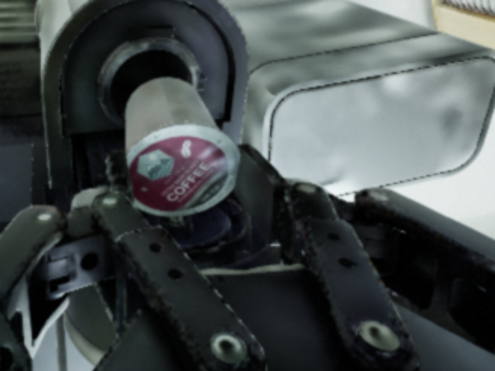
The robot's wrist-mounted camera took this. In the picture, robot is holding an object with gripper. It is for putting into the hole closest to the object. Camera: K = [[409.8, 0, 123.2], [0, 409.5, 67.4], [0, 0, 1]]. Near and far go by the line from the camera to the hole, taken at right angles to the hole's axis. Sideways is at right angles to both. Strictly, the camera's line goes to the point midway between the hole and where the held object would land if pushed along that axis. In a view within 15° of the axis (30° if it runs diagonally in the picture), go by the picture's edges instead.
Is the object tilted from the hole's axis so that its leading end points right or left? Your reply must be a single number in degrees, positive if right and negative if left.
9

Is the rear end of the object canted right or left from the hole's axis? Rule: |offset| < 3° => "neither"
Left

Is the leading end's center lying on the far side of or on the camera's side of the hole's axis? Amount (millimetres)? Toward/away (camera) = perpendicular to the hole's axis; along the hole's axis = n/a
0 mm

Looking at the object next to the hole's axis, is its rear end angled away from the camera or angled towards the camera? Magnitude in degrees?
Away, 3°

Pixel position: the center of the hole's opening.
(152, 89)

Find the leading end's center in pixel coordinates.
(163, 108)

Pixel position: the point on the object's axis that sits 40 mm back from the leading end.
(178, 165)

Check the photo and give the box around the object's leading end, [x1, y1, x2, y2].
[125, 76, 200, 138]

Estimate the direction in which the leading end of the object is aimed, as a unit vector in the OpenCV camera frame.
[-0.08, -0.50, 0.86]

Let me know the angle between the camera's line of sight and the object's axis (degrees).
37°

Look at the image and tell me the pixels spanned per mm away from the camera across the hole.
1.6

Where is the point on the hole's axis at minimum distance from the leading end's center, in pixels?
(163, 108)

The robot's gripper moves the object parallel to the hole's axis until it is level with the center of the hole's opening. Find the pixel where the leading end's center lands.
(151, 89)

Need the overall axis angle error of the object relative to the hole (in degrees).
10°
